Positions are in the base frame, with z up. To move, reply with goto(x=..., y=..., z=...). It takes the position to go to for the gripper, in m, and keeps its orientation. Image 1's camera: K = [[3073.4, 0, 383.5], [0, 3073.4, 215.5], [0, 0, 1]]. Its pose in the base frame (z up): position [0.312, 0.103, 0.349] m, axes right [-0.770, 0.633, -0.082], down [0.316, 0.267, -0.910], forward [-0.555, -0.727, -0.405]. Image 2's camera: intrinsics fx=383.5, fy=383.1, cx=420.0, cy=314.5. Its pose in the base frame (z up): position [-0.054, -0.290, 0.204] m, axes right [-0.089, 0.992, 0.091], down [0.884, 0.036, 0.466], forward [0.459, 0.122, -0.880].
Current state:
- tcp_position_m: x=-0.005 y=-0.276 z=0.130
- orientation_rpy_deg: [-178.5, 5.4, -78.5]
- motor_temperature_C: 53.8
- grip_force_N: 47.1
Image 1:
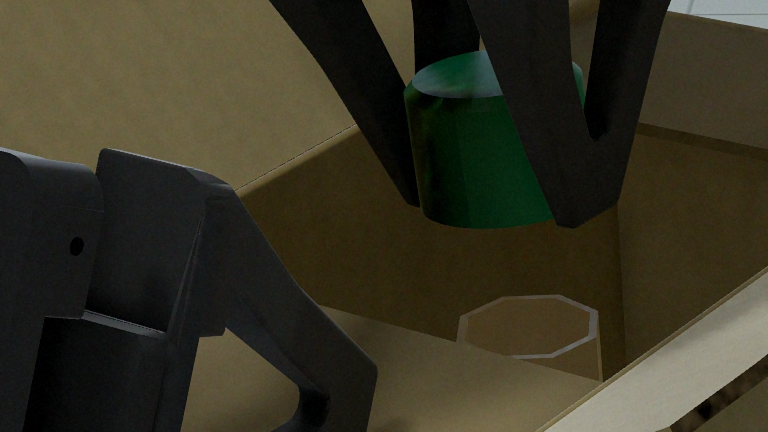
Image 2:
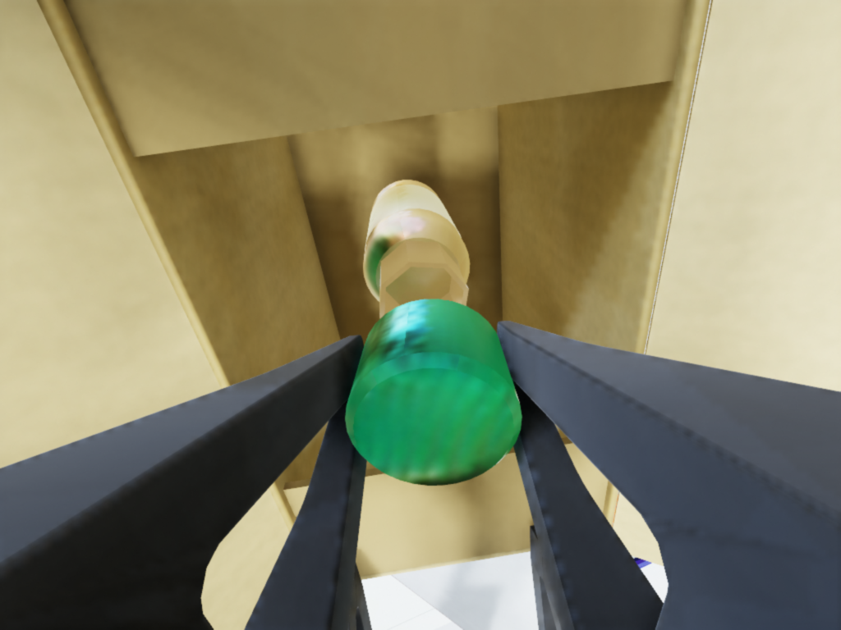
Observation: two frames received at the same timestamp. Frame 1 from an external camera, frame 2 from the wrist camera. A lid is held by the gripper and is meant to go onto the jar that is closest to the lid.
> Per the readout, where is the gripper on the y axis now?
-0.276

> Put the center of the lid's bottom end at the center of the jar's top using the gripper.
goto(x=-0.007, y=-0.276, z=0.104)
